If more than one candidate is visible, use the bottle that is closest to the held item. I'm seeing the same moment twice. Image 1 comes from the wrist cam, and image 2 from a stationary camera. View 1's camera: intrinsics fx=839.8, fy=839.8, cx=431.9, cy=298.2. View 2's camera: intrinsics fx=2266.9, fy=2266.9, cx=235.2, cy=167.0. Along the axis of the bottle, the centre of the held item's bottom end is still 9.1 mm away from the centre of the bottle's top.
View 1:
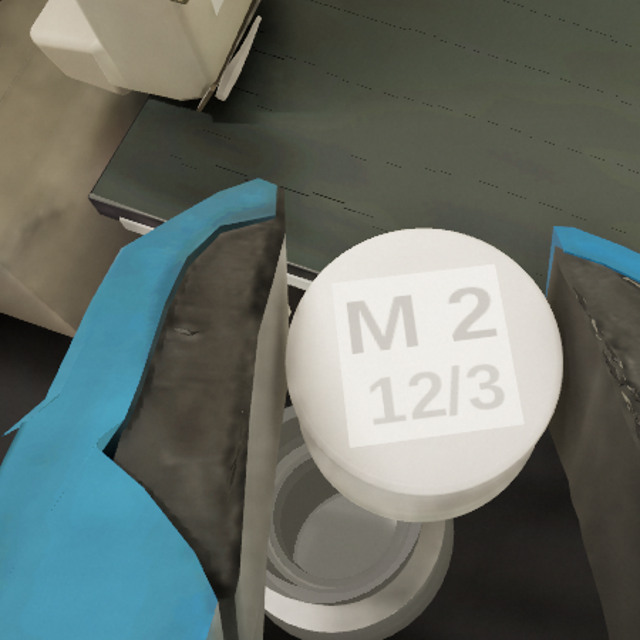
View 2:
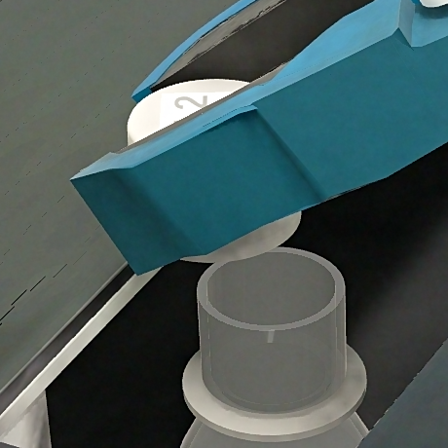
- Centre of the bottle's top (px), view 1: [325, 496]
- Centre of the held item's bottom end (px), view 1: [420, 397]
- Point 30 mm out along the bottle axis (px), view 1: [307, 467]
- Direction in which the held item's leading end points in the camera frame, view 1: [-0.04, 0.35, 0.94]
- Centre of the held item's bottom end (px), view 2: [215, 214]
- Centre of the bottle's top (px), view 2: [270, 287]
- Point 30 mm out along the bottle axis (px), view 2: [266, 179]
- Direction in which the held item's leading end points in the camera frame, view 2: [0.03, 0.85, 0.52]
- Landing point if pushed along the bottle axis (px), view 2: [216, 246]
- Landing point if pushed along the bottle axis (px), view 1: [419, 410]

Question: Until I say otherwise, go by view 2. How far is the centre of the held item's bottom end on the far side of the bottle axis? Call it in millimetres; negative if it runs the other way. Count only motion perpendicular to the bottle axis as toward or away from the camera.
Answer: 19

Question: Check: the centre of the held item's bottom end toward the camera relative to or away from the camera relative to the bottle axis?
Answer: Away

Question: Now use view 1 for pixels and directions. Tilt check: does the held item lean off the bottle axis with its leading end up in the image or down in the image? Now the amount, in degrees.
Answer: Up, 1°

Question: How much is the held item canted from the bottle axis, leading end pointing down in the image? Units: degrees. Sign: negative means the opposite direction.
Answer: -1

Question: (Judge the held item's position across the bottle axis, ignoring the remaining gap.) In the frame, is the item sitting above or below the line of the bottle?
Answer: Above
